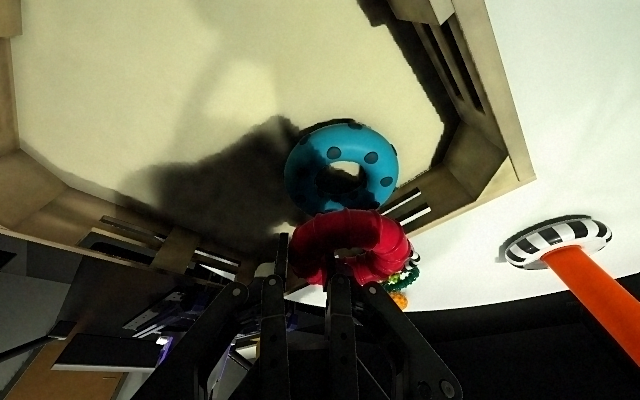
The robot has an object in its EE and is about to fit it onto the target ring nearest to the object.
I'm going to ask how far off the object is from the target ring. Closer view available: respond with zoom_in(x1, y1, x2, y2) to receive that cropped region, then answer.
zoom_in(220, 100, 440, 320)
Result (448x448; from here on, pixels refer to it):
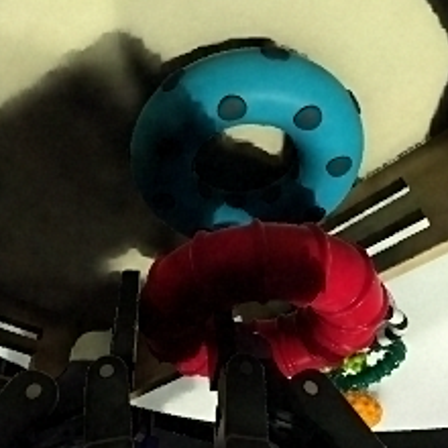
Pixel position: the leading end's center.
[254, 282]
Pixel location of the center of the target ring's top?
[249, 186]
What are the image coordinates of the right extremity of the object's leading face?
[353, 269]
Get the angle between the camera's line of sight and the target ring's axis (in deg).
43
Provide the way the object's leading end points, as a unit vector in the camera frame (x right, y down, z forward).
[-0.02, -0.71, 0.70]
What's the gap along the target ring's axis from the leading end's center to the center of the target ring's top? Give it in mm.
22 mm
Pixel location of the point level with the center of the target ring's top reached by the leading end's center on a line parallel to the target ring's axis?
[248, 241]
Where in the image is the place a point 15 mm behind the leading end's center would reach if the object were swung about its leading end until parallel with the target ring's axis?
[258, 314]
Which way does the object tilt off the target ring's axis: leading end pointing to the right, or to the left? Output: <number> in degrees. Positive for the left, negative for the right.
-1
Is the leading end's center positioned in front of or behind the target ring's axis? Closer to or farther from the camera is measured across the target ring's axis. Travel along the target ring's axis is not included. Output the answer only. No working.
Behind
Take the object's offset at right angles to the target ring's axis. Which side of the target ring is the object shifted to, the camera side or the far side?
The far side, 34 mm.
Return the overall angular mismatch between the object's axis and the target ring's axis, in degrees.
1
